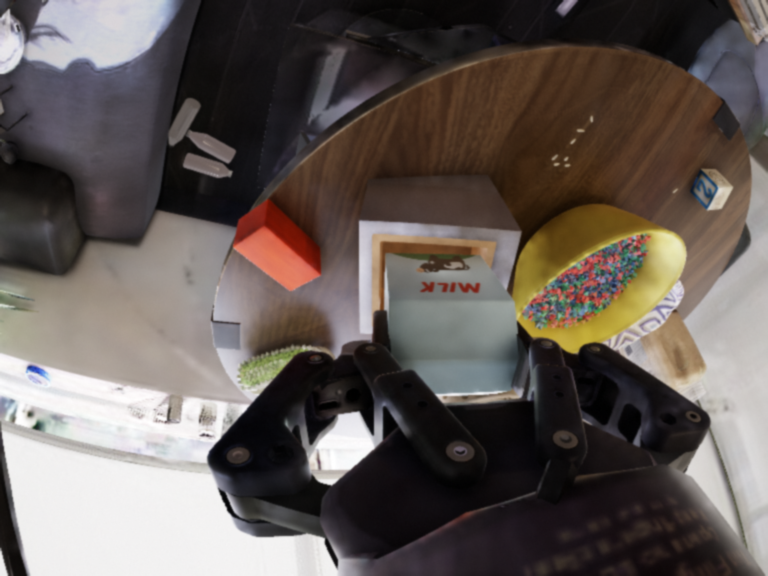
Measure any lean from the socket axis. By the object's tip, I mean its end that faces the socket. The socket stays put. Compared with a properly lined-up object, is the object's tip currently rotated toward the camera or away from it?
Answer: The tip is rotated 10° away from the camera.

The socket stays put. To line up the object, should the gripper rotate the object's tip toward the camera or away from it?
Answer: Rotate the tip 10° toward the camera.

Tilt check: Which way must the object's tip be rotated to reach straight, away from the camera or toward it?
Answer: The tip must be rotated 10° toward the camera.

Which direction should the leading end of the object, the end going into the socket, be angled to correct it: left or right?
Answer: right

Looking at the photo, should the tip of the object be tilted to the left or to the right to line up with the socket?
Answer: To the right.
